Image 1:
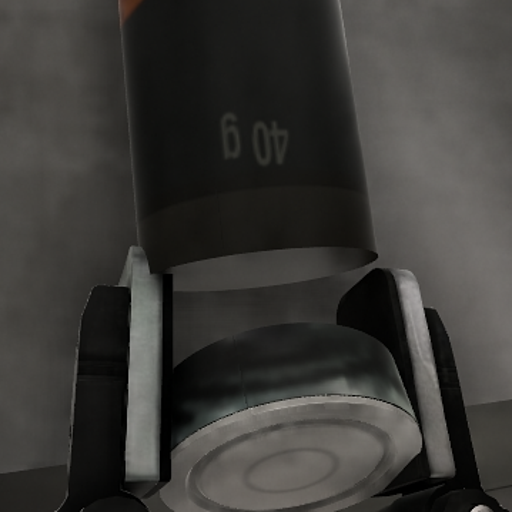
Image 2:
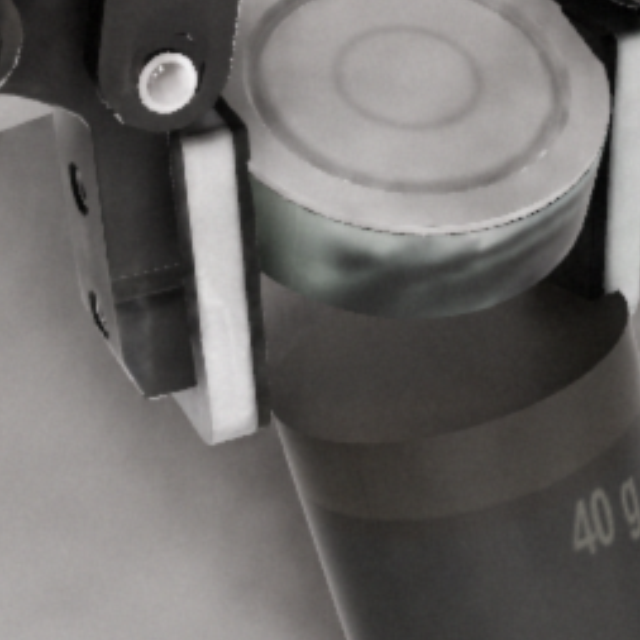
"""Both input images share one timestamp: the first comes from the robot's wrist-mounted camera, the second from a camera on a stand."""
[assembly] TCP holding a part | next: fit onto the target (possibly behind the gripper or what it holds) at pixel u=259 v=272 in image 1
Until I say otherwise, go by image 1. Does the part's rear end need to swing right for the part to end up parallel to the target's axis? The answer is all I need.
no
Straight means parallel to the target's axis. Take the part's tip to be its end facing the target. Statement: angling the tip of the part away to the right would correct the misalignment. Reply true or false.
true
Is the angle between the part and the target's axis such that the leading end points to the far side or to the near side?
far side
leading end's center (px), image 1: (275, 398)
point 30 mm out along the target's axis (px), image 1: (280, 453)
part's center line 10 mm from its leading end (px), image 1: (287, 454)
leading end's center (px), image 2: (395, 168)
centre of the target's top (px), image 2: (445, 346)
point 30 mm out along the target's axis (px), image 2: (373, 86)
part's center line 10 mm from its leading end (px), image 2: (405, 97)
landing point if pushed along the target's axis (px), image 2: (445, 347)
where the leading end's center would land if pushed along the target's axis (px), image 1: (261, 272)
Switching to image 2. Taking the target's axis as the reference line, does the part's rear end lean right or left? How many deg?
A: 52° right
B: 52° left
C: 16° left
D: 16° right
D
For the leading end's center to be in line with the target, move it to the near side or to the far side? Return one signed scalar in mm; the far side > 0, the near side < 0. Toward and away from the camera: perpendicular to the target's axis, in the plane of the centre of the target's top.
0.3
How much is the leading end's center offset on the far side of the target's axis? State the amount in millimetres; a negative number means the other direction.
-0.3
